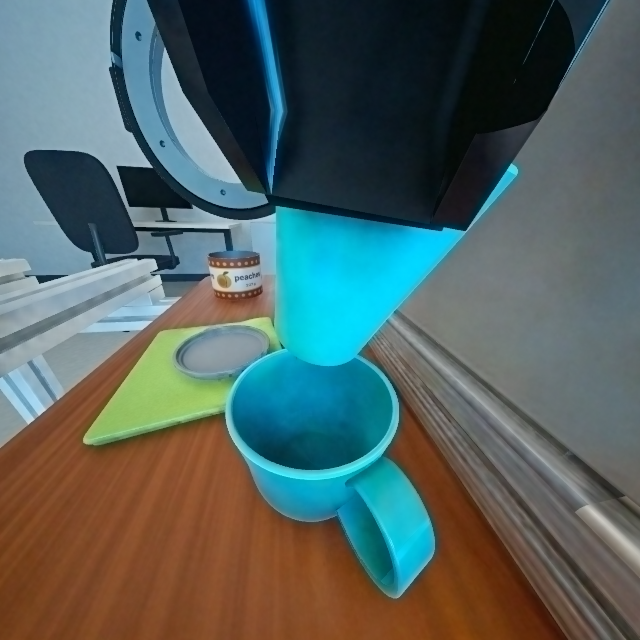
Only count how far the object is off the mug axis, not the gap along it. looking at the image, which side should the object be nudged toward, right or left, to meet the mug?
left
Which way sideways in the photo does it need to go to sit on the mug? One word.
left
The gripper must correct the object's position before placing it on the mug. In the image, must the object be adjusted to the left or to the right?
To the left
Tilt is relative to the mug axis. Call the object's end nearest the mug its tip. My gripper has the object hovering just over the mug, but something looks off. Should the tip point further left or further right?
Further right.
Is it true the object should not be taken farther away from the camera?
Yes
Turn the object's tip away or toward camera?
toward
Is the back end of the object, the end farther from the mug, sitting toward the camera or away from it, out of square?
Toward the camera
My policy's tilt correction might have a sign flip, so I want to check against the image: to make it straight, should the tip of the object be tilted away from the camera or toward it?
The tip should be tilted toward the camera.
